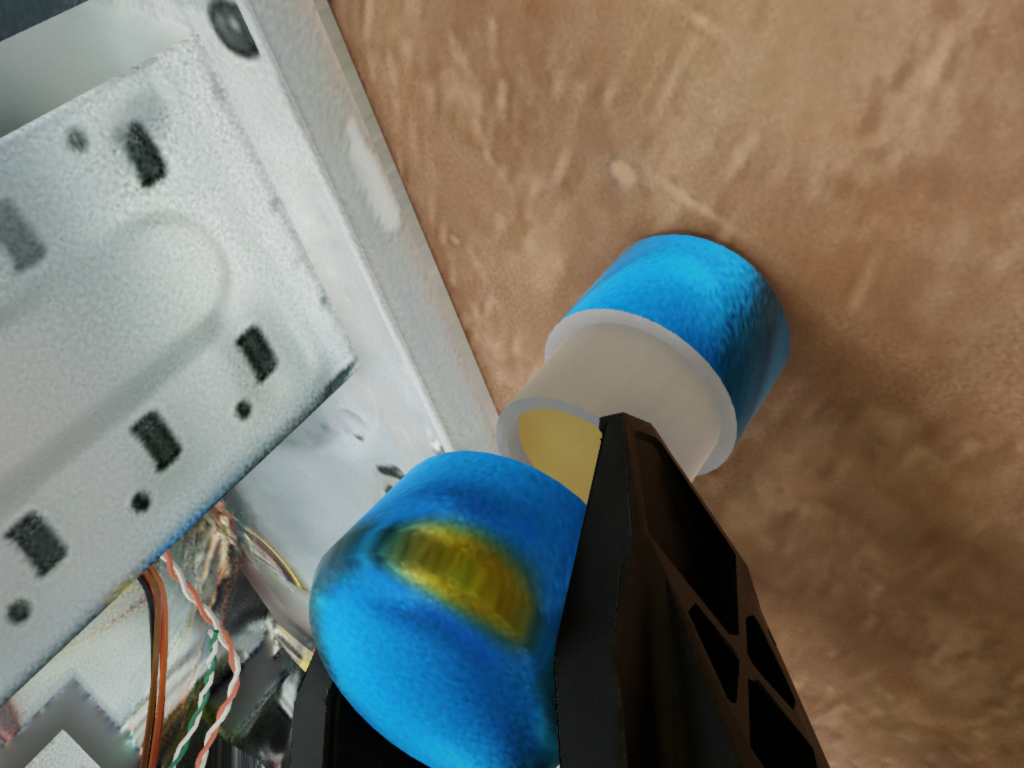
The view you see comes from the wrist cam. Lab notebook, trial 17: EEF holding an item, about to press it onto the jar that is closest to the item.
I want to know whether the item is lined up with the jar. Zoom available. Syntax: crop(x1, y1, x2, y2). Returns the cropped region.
crop(190, 188, 770, 768)
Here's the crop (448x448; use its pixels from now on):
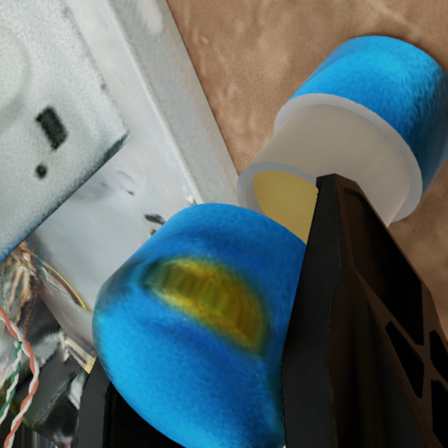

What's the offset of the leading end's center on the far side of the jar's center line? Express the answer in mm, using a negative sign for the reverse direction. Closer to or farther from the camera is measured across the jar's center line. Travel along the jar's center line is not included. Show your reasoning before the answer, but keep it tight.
Leading end at (247, 292), jar at (299, 220)
Gap along the axis ≈ 20.2 mm
Pushed straight on, it lands at (311, 206)
Its miss has a component of 18.9 px to the near side
Scale that way ≈ 3.21 px/mm
Offset = 18.9 / 3.21 = 5.9 mm
=> -5.9

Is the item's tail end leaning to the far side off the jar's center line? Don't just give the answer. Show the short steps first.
If it were straight, the item would be seen about 64° from end-on
It's seen about 49° from end-on
Its tail end leans 64 - 49 = 15° to the near side, so its leading end points to the far side
=> No

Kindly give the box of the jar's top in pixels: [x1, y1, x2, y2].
[236, 162, 368, 275]

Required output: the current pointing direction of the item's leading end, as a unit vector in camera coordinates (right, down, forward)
[0.46, -0.46, 0.76]

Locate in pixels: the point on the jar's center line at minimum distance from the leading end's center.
(236, 304)
